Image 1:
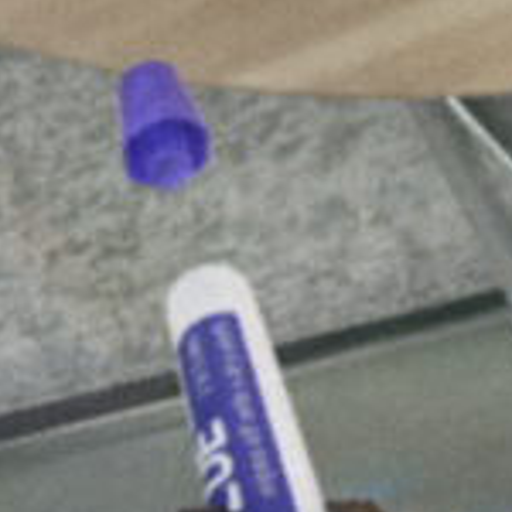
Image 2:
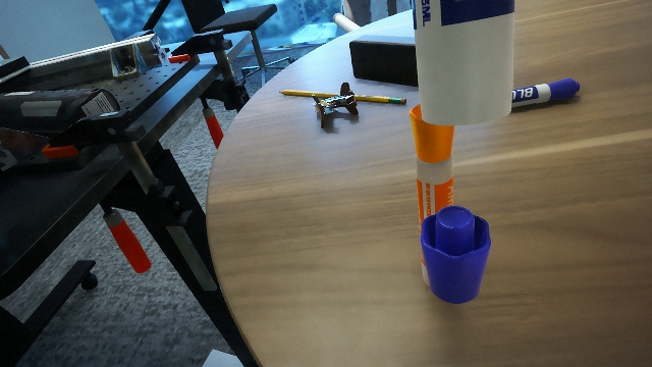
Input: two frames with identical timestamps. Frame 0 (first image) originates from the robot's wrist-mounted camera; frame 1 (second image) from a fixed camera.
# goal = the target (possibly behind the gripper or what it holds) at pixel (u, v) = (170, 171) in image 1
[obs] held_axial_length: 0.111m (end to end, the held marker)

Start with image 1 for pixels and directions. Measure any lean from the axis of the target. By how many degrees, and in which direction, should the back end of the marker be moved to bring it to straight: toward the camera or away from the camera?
14°, away from the camera
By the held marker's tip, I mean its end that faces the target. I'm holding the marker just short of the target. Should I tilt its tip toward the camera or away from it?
Toward the camera.
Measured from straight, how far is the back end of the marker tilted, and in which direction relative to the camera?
14°, toward the camera
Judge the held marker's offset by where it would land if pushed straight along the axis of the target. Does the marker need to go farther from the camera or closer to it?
Closer to the camera, by 6.0 mm.
